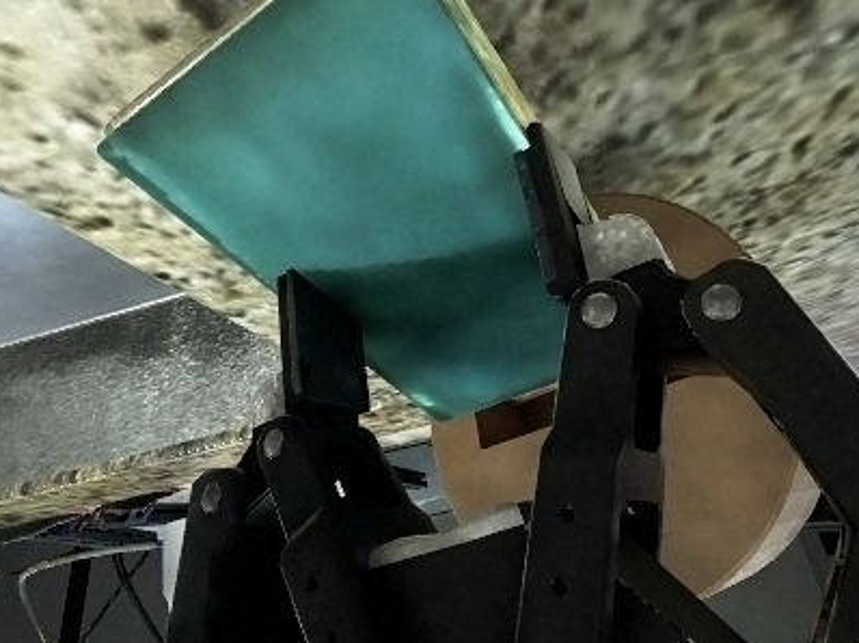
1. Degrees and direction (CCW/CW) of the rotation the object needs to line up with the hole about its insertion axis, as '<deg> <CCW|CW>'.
3 CW
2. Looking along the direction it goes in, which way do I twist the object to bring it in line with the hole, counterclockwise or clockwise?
Twist it 3° clockwise.
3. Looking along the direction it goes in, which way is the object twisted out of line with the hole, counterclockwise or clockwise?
It's twisted 3° counterclockwise out of line.
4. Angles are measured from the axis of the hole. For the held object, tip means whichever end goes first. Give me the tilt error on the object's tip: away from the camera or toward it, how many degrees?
Toward the camera, 2°
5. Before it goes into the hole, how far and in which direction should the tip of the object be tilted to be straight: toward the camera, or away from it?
2° away from the camera
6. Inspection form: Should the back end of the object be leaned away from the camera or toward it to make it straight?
The back end should be leaned 2° toward the camera.
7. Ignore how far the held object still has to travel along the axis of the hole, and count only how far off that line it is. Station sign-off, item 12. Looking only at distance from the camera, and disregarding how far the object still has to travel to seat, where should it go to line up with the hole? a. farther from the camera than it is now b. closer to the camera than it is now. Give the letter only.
b
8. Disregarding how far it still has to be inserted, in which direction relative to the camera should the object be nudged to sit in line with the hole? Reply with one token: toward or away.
toward
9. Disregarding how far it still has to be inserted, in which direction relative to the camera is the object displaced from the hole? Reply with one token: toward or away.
away
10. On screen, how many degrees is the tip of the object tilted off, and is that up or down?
24°, down
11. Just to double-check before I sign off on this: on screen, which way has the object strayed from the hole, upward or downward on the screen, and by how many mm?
Upward, 2.6 mm
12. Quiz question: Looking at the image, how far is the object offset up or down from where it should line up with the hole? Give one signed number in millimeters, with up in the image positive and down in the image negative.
+2.6 mm
